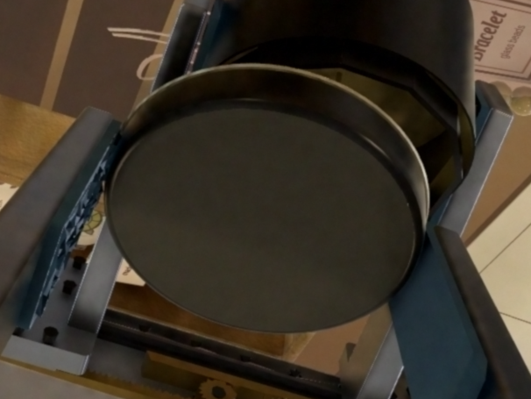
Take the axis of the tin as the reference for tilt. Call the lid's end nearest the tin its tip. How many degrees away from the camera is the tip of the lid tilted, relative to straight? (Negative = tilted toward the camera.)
10°

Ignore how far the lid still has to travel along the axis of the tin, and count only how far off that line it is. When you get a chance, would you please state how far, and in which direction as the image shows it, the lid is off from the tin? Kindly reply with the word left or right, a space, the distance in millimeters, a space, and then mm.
left 11.2 mm

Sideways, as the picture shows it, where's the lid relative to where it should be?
Too far left

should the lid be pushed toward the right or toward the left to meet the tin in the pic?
toward the right
